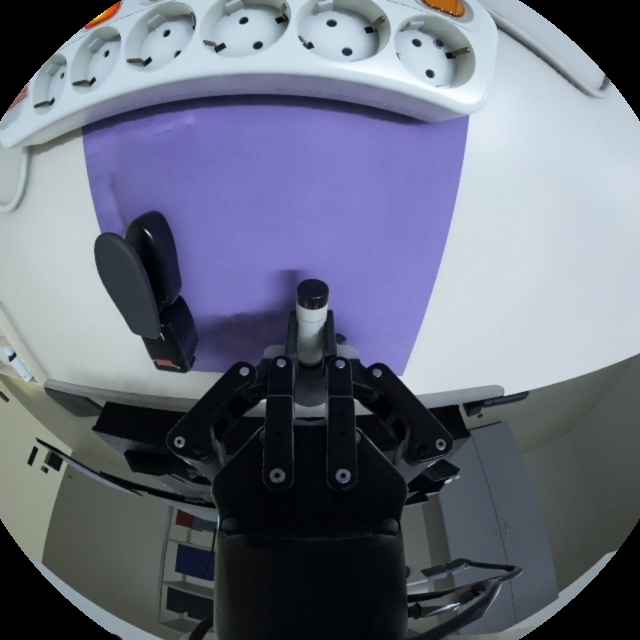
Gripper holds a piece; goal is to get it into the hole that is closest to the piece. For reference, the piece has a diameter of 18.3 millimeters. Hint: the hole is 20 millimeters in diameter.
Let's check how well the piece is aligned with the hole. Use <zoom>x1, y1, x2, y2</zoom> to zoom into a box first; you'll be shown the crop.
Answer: <zoom>240, 270, 370, 400</zoom>
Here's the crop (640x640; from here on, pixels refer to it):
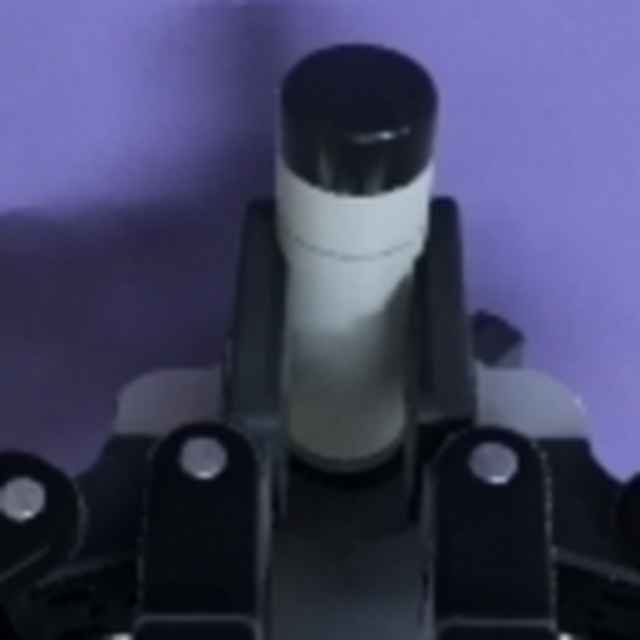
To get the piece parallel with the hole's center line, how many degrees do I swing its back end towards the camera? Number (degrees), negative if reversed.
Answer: -5
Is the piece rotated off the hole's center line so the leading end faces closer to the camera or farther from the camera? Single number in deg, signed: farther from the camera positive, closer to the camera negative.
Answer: 5
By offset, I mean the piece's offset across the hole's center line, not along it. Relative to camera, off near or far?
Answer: Near
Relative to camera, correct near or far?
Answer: Far
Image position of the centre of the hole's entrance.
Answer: (347,439)
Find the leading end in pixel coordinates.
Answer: (342,422)
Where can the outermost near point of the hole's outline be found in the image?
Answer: (346,490)
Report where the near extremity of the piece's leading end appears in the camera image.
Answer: (341,474)
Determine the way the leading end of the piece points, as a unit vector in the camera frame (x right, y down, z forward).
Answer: [-0.06, 0.72, 0.69]
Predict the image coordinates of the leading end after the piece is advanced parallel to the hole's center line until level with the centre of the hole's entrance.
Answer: (342,450)
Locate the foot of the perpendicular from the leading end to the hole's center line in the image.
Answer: (348,411)
